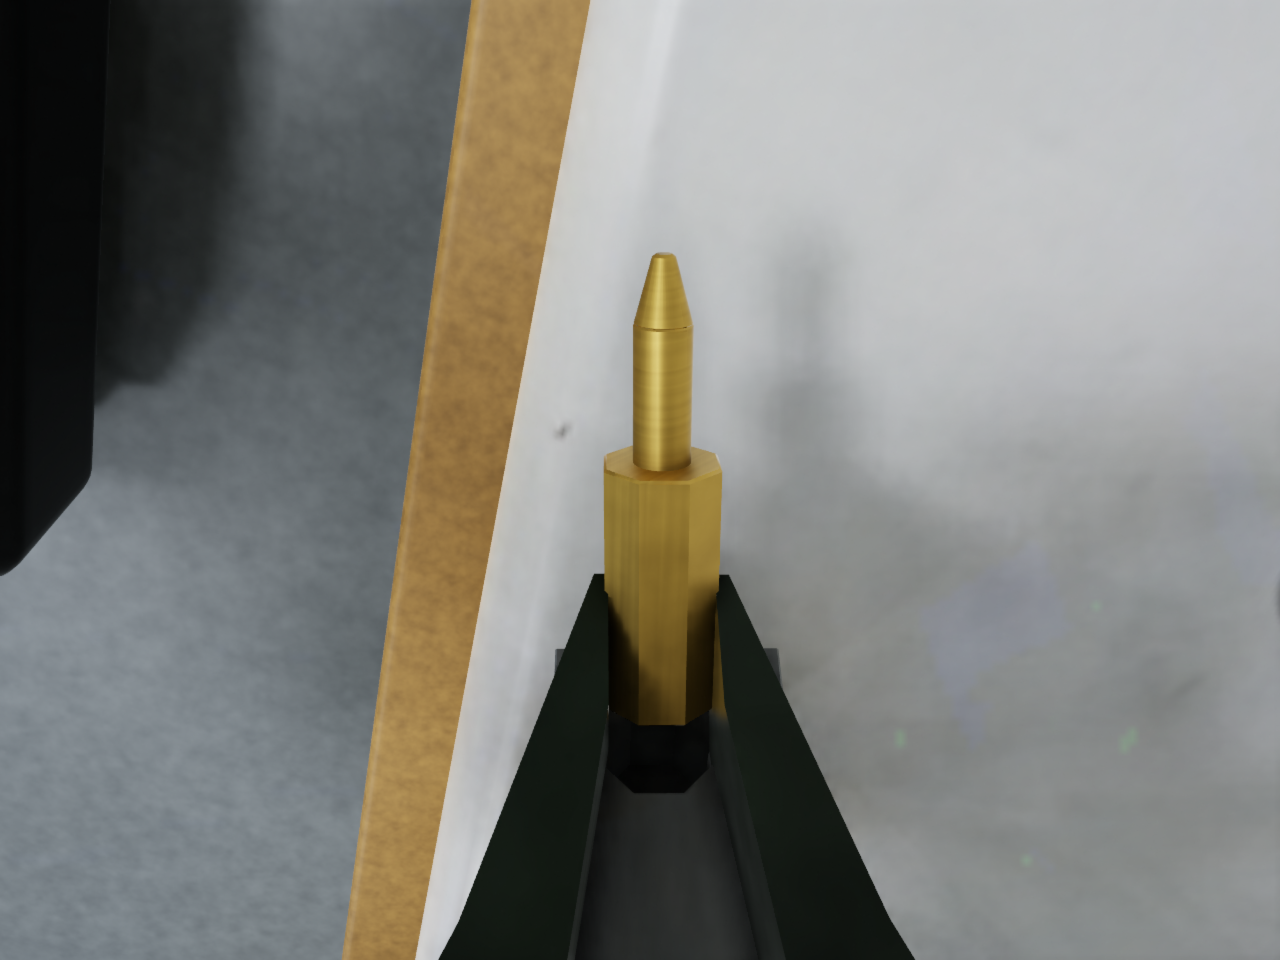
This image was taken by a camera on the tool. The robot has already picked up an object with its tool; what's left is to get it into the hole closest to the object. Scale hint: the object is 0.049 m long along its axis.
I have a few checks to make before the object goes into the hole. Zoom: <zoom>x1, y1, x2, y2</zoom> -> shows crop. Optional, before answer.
<zoom>340, 360, 940, 960</zoom>
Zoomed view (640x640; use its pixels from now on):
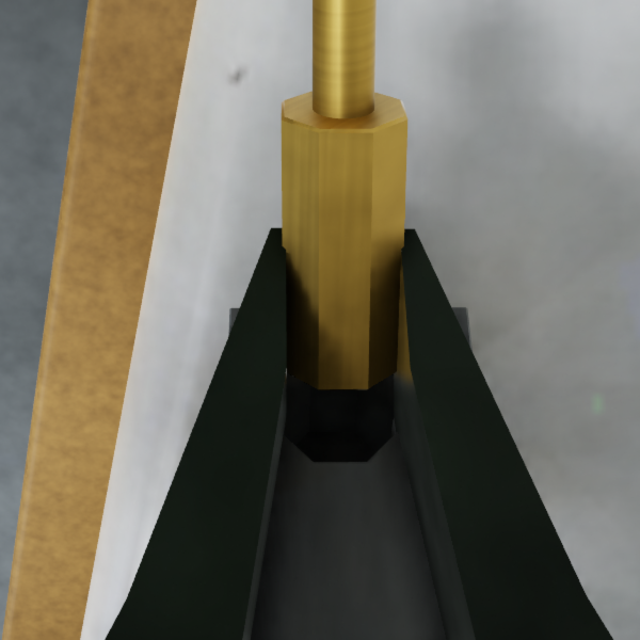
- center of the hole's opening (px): (338, 403)
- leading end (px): (340, 359)
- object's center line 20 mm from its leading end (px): (342, 184)
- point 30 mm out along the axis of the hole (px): (350, 235)
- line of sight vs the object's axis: 58 deg
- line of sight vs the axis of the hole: 28 deg
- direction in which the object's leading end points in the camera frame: [0.00, 0.94, 0.35]
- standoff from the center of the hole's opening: 4 mm
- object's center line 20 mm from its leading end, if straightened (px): (348, 248)
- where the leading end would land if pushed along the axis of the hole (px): (339, 378)
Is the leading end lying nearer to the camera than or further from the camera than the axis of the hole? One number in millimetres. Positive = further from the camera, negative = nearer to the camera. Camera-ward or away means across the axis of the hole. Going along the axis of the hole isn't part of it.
3
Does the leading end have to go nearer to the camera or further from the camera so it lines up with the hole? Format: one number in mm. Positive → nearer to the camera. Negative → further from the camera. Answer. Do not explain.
3
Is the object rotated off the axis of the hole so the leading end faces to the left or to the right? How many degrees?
3 deg right
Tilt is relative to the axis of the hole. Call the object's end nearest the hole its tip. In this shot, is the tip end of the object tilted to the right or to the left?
It's tilted to the right.
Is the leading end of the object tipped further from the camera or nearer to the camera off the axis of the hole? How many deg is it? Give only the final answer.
28 deg nearer
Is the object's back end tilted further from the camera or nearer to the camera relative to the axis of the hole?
further
